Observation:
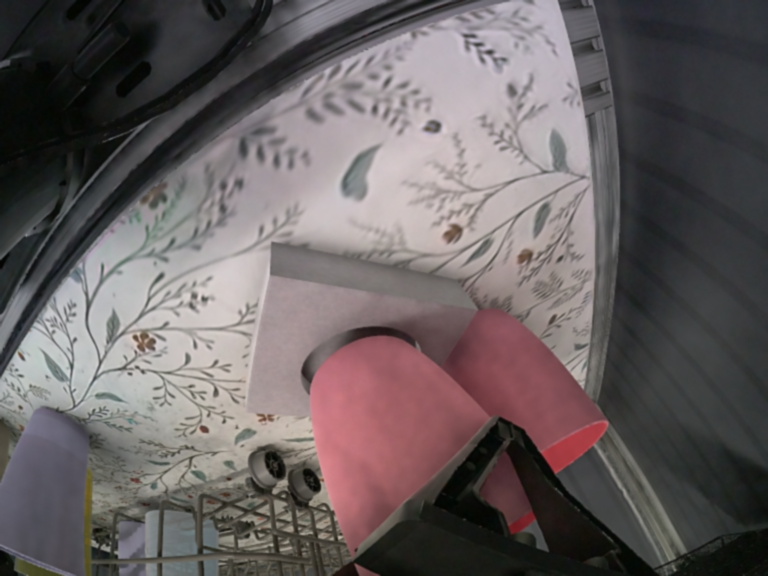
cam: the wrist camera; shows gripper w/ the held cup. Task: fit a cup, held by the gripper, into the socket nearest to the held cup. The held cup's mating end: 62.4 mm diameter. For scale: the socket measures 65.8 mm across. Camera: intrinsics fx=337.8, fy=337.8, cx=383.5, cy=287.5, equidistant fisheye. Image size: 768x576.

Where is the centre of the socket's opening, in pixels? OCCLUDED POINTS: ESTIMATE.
x=362, y=372
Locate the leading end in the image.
x=363, y=377
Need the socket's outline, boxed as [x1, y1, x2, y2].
[300, 326, 421, 407]
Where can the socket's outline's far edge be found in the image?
x=371, y=404
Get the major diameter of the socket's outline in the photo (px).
123
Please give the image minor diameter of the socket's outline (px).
77
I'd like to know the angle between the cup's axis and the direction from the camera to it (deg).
51
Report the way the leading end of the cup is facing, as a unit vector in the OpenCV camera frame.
[-0.41, -0.50, 0.77]
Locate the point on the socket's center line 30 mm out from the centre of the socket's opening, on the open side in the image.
x=376, y=419
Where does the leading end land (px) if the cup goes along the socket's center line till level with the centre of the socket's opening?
x=361, y=370
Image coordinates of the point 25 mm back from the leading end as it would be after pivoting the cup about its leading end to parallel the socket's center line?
x=374, y=416
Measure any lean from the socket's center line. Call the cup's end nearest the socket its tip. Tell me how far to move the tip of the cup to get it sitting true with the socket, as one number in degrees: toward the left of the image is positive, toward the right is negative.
-10°
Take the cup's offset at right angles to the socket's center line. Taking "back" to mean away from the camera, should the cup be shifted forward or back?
back
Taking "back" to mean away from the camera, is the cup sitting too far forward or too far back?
too far forward
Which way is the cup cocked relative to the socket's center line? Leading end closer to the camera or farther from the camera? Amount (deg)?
3° farther
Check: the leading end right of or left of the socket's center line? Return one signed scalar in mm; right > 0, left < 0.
0
